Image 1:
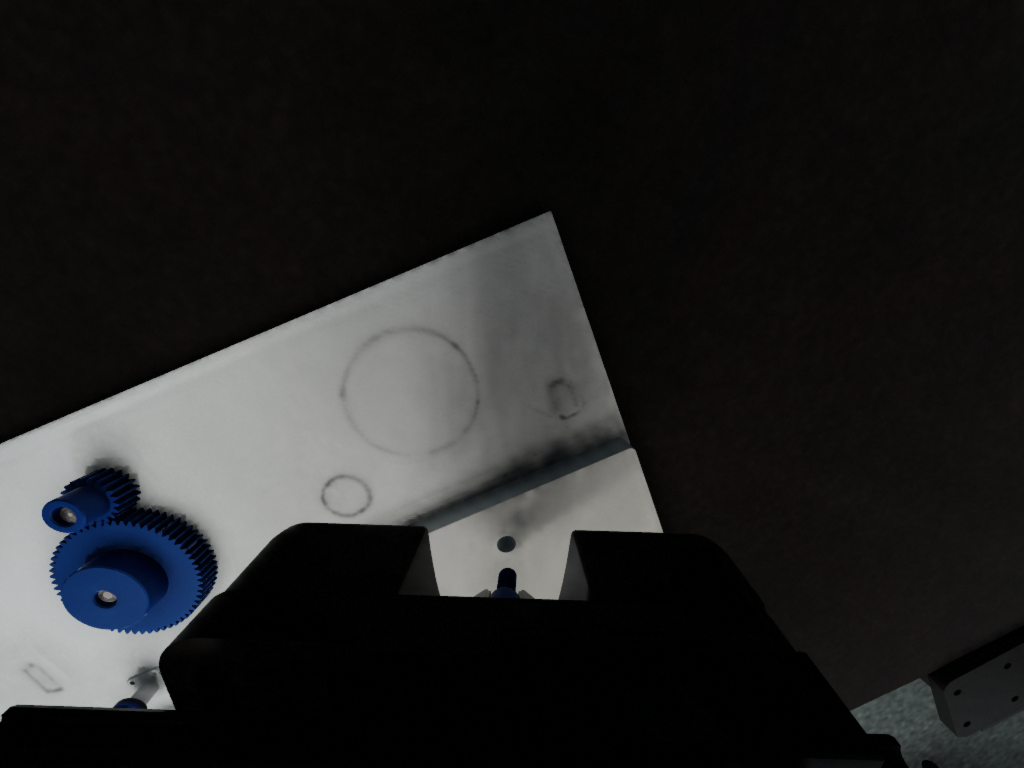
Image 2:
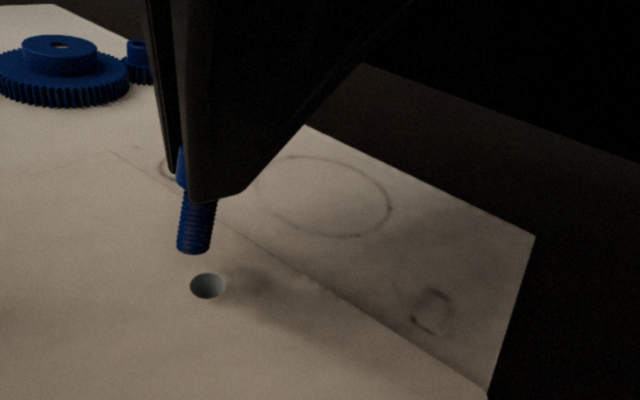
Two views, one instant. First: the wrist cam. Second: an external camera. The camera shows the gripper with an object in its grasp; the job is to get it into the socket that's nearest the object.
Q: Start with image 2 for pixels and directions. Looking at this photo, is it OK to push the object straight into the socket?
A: No. Tilt the object's rear end 6° to the left and 12° toward the viewer, pivoting on its leading end. Shift the object 4 mm to the right and 1 mm away from the viewer. Then slide it straight in.
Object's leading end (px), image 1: (507, 575)
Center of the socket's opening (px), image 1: (506, 544)
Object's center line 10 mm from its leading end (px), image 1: (506, 590)
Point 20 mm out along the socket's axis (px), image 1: (510, 575)
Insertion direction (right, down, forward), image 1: [-0.10, -0.24, 0.96]
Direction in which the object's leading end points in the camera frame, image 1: [0.05, -0.07, 1.00]
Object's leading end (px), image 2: (192, 246)
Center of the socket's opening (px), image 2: (207, 285)
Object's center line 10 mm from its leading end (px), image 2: (198, 210)
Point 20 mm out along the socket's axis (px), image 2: (211, 229)
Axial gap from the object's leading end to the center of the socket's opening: 15 mm
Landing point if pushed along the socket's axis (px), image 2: (191, 287)
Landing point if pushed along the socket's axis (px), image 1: (504, 552)
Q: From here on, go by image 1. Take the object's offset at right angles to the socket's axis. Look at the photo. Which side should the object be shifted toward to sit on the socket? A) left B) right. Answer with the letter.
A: B
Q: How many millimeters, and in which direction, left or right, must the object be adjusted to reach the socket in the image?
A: 1 mm, right
